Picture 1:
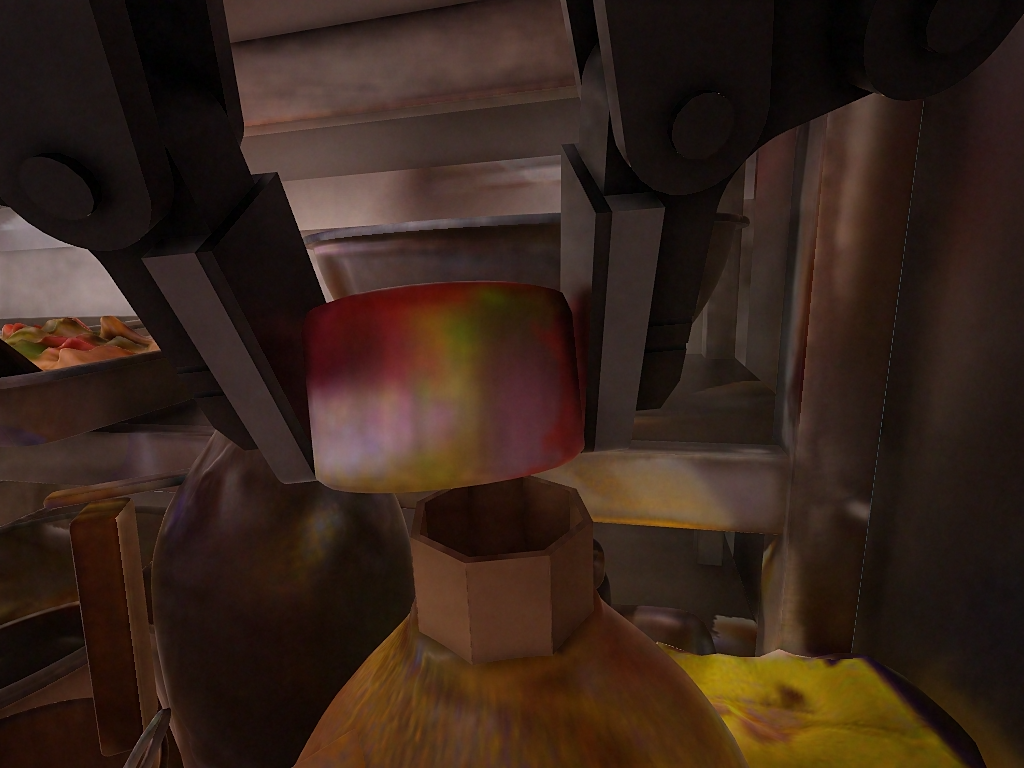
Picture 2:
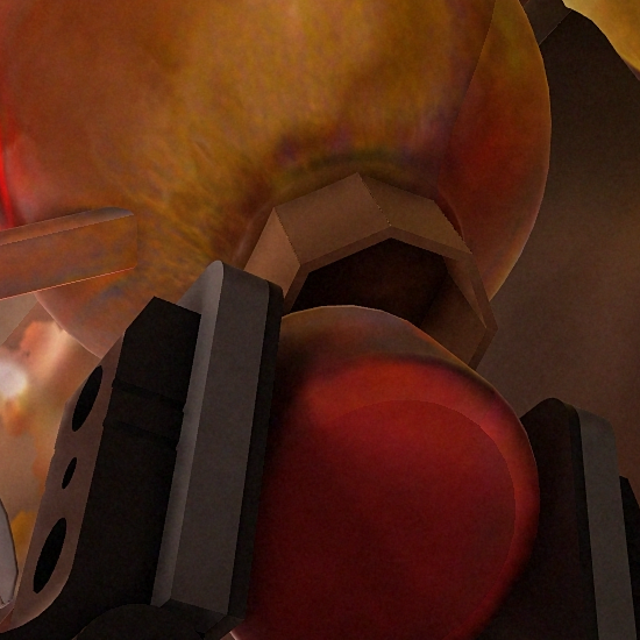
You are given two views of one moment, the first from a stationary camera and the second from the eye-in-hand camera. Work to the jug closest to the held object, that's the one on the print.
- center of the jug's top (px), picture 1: (500, 510)
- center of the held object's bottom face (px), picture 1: (454, 464)
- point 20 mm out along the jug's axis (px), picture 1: (493, 392)
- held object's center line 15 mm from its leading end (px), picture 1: (445, 355)
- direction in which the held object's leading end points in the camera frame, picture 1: [0.09, 1.00, 0.01]
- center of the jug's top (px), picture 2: (383, 338)
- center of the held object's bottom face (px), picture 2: (325, 453)
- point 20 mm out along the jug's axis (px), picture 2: (430, 427)
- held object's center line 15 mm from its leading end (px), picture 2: (367, 506)
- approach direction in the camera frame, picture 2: [-0.32, -0.39, 0.86]
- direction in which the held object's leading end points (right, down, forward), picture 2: [-0.40, -0.19, 0.90]
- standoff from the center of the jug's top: 13 mm
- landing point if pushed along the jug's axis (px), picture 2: (301, 394)
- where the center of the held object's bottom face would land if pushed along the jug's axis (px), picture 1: (461, 548)
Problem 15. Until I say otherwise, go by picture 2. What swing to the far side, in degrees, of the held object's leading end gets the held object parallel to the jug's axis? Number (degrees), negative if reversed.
-10
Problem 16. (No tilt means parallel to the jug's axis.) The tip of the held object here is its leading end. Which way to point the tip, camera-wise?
Toward the camera.
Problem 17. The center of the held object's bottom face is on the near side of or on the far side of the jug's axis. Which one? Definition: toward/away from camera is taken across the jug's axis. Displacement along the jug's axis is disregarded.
far side
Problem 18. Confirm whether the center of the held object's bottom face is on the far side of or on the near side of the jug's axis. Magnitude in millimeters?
far side, 2 mm
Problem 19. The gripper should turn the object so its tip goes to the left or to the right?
So the tip goes to the right.
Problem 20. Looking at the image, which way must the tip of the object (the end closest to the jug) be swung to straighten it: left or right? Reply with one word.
right
